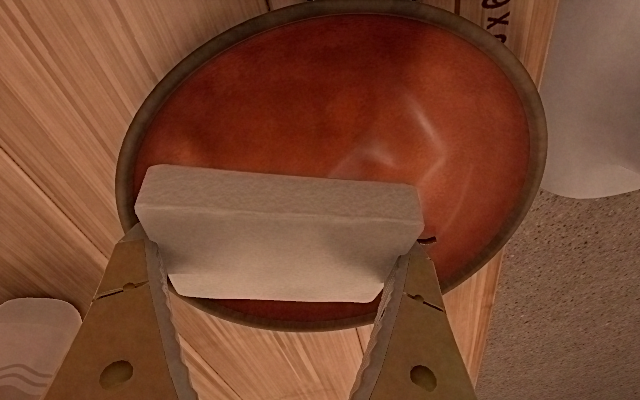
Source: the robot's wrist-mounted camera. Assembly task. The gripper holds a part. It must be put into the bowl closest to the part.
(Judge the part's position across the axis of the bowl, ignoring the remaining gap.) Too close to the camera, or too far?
Too close.
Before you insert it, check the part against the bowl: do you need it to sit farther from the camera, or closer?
Farther
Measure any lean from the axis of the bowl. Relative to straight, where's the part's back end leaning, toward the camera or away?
It's leaning away from the camera.
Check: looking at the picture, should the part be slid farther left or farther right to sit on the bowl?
Farther right
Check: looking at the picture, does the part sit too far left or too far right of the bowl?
Too far left
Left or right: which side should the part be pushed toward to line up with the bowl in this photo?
right
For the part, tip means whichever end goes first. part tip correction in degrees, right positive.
-8
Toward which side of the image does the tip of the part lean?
Right
